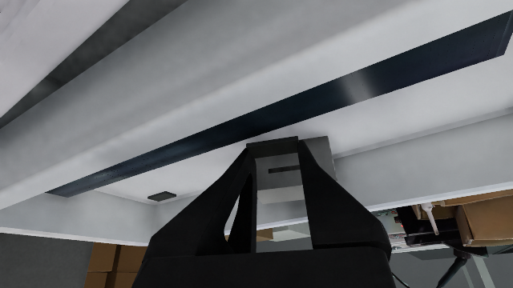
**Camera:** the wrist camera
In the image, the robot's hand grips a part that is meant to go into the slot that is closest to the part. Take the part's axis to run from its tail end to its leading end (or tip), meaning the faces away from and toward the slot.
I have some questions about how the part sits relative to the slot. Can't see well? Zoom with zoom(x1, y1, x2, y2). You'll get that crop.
zoom(230, 110, 330, 210)
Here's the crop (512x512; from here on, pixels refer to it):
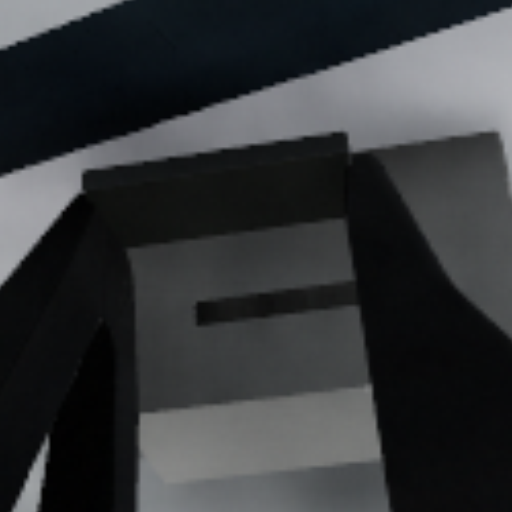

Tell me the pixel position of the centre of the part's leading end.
(236, 223)

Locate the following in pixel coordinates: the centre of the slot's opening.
(300, 300)

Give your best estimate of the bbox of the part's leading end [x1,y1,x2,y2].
[116, 195, 362, 250]

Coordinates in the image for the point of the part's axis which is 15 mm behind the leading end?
(212, 161)

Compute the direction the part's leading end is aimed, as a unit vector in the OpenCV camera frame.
[0.23, 0.46, 0.86]

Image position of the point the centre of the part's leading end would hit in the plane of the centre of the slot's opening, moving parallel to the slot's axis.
(270, 325)

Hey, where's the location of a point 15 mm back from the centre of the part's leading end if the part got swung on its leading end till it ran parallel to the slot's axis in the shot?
(215, 161)

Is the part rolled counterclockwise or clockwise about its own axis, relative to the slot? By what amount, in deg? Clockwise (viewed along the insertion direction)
Clockwise, 1°

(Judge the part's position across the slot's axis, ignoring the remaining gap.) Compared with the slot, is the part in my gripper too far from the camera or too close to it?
It's too close to the camera.

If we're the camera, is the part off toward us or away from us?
toward us

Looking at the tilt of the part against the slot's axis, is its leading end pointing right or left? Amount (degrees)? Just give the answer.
Right, 1°

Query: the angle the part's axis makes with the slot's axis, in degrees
1°
